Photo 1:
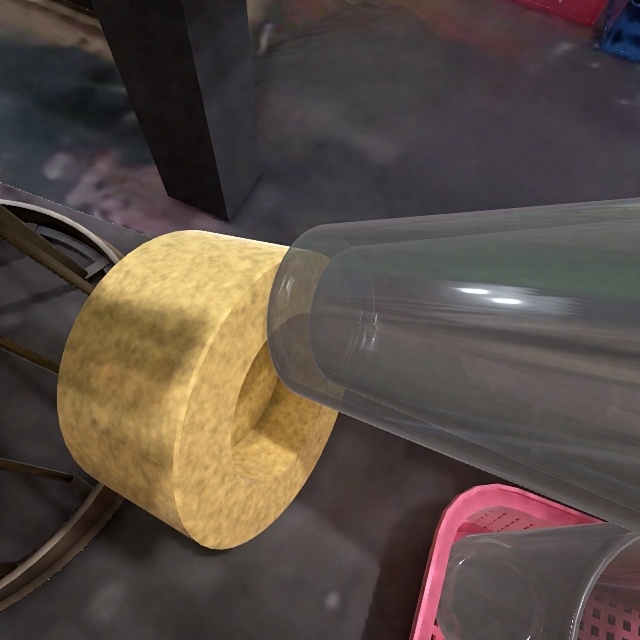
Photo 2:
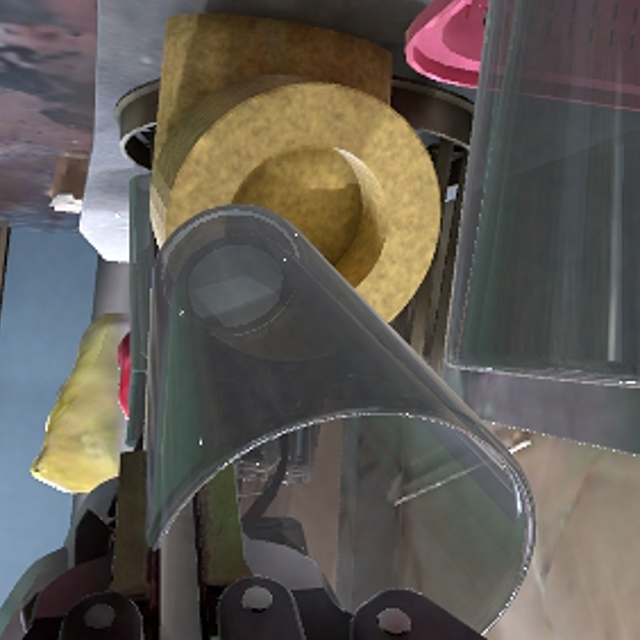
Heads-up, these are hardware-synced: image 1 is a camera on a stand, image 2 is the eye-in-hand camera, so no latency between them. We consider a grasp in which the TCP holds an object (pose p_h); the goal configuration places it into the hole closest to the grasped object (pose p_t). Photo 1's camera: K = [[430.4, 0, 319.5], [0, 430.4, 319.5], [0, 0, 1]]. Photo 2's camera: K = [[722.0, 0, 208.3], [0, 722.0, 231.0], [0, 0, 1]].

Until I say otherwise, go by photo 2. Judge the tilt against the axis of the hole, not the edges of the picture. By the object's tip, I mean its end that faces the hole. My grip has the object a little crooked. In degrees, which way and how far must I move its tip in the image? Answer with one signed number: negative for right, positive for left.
3°
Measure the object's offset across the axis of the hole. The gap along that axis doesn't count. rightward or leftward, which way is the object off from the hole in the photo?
leftward
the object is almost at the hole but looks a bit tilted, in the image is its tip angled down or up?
its tip is angled up.
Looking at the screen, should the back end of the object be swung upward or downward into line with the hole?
upward
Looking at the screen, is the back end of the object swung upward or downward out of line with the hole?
downward
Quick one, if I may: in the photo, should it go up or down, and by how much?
Up, 13.7 mm
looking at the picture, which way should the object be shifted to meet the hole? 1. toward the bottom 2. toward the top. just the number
2
